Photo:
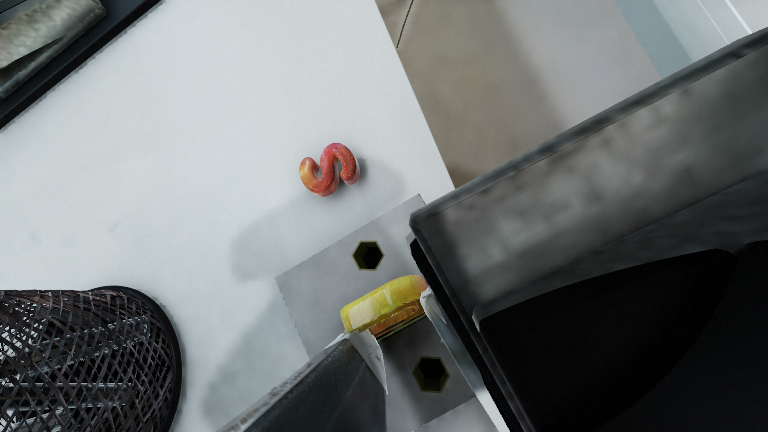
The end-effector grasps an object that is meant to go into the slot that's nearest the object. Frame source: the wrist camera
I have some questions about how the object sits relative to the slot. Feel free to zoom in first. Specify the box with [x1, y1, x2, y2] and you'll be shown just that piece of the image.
[320, 250, 470, 400]
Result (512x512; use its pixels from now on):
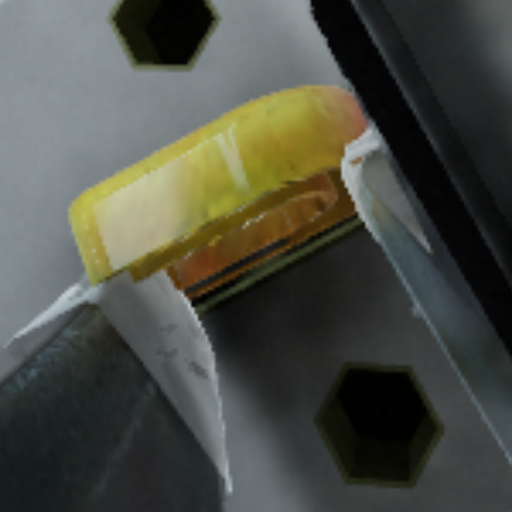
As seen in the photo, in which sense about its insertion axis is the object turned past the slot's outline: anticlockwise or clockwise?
clockwise
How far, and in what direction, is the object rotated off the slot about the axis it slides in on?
2 degrees clockwise
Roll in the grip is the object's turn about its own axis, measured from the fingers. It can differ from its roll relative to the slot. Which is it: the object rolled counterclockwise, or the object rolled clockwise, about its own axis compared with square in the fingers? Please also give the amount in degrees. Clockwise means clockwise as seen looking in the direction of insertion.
0°
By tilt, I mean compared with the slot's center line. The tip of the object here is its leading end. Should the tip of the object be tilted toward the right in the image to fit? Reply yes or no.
no
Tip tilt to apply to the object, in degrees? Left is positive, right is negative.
+10°
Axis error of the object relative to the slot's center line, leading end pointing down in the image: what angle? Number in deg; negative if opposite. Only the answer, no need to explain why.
+11
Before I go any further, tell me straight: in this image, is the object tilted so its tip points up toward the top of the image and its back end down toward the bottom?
No
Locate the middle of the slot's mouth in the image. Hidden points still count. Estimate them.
[265, 210]
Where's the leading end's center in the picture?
[280, 208]
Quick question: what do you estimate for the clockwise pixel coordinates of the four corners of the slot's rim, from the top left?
[114, 231], [364, 88], [422, 188], [164, 334]
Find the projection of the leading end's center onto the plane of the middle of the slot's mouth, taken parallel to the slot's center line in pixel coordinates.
[282, 207]
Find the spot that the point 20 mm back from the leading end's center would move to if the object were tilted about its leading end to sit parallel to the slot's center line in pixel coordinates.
[245, 228]
